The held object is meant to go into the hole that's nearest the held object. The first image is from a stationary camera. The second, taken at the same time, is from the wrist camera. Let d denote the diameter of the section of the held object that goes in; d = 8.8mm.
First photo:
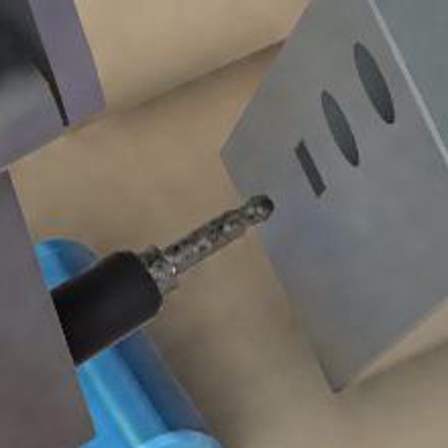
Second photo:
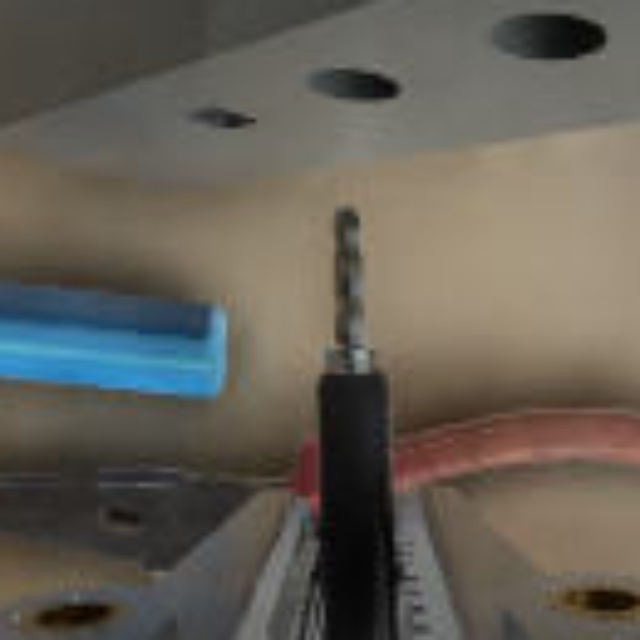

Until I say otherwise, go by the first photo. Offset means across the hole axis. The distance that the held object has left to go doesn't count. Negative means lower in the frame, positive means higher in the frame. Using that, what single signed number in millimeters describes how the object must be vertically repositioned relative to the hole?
+4 mm
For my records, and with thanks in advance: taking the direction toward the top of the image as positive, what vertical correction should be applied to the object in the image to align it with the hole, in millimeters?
+4 mm
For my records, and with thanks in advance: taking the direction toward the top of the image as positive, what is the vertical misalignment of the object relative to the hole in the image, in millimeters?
-4 mm
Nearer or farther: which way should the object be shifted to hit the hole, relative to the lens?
Nearer
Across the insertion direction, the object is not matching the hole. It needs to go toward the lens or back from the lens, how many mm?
Toward the lens, 4 mm.
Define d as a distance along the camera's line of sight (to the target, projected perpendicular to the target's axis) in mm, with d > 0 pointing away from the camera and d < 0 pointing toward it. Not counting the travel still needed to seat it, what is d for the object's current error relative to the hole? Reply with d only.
4
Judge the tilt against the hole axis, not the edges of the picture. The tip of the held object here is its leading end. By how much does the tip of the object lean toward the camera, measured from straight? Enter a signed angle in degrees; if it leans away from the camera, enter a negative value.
-2°
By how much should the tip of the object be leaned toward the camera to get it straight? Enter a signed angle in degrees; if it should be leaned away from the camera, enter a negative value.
2°
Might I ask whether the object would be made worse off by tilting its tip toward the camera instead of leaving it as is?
No
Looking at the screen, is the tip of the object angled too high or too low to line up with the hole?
Too high
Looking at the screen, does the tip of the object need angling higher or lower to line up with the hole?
Lower
